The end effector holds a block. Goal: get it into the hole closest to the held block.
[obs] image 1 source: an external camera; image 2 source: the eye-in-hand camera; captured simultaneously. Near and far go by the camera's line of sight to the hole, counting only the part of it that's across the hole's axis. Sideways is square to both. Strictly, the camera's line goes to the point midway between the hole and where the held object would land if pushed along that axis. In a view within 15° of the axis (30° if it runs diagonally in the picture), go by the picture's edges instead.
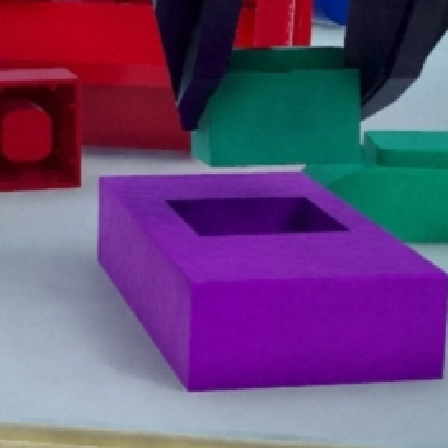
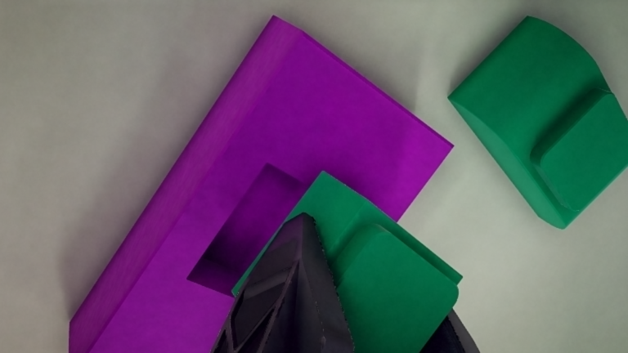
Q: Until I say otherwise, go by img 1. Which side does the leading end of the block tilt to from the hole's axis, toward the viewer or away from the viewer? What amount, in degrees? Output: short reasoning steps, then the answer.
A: If it were straight, the block would be seen about 79° from end-on
It's seen about 85° from end-on
Its tail end leans 85 - 79 = 6° away from the viewer, so its leading end points toward the viewer
Answer: Toward, 6°

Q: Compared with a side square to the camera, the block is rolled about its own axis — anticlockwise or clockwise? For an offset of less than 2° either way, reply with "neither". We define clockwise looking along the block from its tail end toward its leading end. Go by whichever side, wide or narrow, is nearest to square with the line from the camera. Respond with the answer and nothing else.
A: Anticlockwise

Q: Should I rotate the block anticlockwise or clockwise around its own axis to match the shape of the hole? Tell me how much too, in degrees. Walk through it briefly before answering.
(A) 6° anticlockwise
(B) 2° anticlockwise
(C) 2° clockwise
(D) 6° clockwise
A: Across its leading end, its midline runs from (200, 161) to (344, 156)
Matched to the hole, that would run from (201, 162) to (341, 156)
So it's rolled about 6° clockwise
Answer: A

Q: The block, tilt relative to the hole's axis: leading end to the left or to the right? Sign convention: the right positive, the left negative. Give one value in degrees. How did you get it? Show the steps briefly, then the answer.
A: Leading end at (272, 159)
20 mm back along its center line: (271, 63)
If it were straight, that would be at (276, 64)
The difference has a component of 5.3 px to the left
At about 4.79 px/mm, that's 5.3 / 4.79 = 1.1 mm
Its tail end leans asin(1.1 / 20) = 3° that way, so its leading end points to the right
Answer: 3

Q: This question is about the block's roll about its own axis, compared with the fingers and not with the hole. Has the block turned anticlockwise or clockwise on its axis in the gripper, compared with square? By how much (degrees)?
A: Clockwise, 6°

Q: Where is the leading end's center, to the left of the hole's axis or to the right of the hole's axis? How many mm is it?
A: Right, 3.3 mm

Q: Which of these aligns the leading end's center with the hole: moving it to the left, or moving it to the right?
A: Left

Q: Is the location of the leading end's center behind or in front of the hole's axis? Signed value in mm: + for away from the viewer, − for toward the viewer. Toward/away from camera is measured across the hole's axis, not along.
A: 6.2

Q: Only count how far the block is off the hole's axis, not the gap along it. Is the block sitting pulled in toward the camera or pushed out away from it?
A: Pushed out away from the camera, 6.2 mm.

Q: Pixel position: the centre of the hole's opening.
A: (254, 215)

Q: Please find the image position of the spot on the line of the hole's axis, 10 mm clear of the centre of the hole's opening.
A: (256, 168)

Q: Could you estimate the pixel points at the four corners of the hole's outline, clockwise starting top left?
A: (164, 200), (304, 196), (351, 231), (199, 236)

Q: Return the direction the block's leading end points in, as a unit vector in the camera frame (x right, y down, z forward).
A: [0.03, 0.99, 0.14]

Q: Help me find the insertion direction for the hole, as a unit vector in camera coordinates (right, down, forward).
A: [-0.02, 0.97, 0.26]

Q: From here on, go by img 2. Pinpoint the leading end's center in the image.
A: (327, 264)

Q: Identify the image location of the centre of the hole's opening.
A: (282, 248)

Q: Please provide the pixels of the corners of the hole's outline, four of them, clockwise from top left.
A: (266, 162), (369, 220), (295, 321), (185, 279)

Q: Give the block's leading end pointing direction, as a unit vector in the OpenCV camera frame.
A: [-0.41, -0.29, 0.86]

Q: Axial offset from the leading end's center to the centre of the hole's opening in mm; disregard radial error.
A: 10.9 mm

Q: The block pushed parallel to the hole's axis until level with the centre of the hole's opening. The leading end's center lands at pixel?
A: (310, 239)

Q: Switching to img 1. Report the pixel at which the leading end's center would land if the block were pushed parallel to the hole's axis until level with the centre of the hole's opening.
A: (270, 209)

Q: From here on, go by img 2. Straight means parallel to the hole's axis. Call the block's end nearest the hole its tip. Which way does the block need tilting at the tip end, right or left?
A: Right
